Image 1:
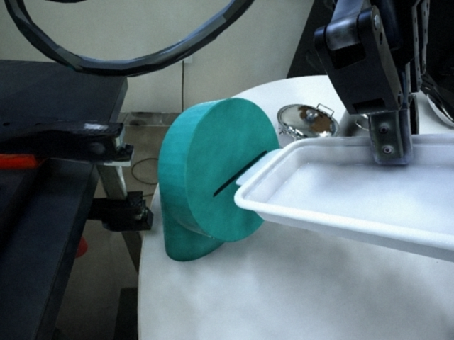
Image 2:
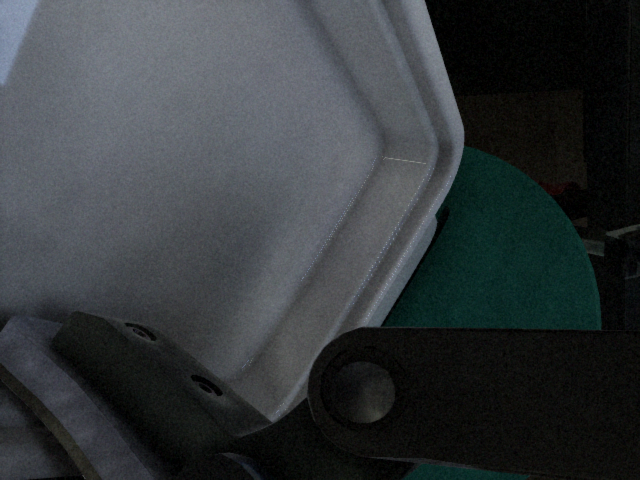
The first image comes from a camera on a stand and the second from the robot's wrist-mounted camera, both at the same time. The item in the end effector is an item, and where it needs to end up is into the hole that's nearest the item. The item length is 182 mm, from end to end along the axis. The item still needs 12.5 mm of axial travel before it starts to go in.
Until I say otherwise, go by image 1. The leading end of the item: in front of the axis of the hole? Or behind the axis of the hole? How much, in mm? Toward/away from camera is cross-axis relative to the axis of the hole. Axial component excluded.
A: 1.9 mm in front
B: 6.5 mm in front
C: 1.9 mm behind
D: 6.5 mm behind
A
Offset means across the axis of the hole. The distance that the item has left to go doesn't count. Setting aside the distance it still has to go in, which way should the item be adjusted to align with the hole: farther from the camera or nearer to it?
Farther
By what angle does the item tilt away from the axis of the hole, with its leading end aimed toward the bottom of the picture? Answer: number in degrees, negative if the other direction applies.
1
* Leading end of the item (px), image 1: [252, 166]
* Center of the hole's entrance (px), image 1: [242, 170]
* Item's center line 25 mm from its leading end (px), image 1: [278, 167]
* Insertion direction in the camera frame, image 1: [-0.72, -0.06, 0.70]
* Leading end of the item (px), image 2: [388, 309]
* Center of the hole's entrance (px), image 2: [388, 308]
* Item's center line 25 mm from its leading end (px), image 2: [361, 289]
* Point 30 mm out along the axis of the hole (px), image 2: [357, 284]
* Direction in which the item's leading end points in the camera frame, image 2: [0.39, 0.32, 0.87]
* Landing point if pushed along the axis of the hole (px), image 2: [399, 317]
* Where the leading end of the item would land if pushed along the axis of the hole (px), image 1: [241, 165]
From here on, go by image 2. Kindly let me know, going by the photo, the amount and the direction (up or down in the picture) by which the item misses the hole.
Down, 3.4 mm
